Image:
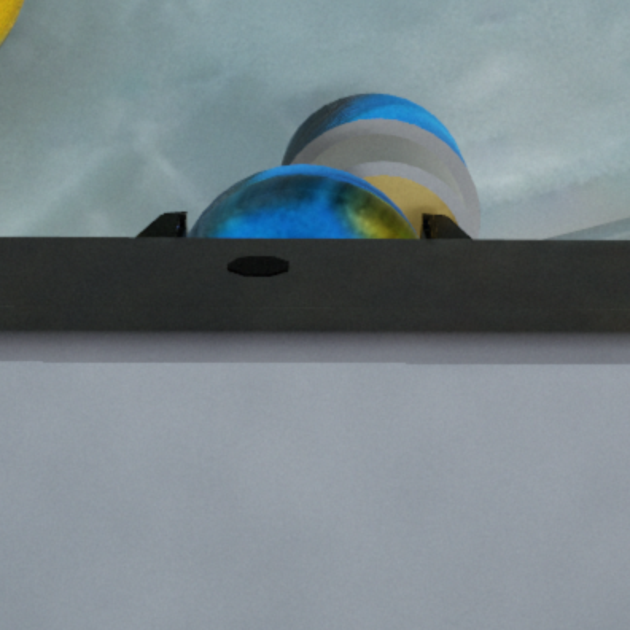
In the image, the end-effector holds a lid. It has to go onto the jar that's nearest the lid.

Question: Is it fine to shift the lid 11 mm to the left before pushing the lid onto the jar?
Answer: Not yet. That move goes the wrong way. Swing the lid's rear end 9 degrees away from the viewer, pivoting on its leading end. Move the lid 11 mm to the right. Then slide it straight on.
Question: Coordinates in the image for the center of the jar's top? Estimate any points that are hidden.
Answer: (381, 255)
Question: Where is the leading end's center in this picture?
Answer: (302, 290)
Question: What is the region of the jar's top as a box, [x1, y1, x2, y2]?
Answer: [286, 161, 477, 346]
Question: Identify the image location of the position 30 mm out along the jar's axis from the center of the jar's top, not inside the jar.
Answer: (393, 336)
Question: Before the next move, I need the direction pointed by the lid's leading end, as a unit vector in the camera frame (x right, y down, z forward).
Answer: [-0.02, -0.01, 1.00]
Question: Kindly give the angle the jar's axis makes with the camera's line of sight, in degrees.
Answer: 18 degrees
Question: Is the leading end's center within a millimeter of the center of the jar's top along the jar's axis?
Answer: No
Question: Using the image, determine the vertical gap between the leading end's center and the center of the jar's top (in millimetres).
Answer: 12 mm
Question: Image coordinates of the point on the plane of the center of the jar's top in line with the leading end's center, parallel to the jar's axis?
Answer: (303, 262)
